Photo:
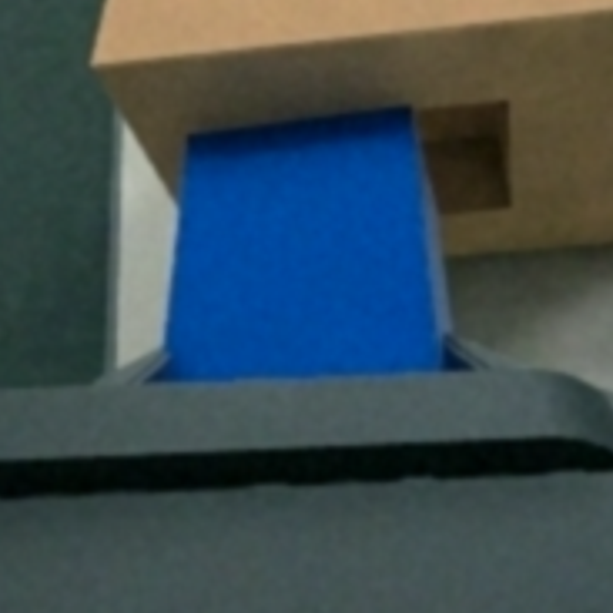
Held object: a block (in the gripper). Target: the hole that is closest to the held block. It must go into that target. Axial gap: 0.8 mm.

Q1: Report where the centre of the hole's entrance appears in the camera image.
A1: [402, 169]

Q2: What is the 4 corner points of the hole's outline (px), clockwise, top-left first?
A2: [275, 123], [509, 99], [511, 208], [314, 226]

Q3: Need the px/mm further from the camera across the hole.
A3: 2.4

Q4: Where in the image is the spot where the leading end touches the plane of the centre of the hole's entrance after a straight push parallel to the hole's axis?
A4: [320, 170]

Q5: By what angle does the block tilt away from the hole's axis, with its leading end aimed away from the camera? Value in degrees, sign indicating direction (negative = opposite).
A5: 0

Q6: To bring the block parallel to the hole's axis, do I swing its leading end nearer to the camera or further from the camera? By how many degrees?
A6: 0°

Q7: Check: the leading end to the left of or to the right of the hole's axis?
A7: left

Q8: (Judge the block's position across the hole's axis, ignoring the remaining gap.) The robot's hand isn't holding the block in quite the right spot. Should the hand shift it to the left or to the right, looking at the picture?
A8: It should shift it to the right.

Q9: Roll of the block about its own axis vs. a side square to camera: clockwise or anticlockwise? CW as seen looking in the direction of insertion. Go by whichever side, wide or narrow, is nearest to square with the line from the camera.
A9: anticlockwise

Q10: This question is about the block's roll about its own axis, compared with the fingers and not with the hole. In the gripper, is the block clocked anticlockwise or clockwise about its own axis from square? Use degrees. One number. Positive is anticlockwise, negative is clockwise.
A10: 12
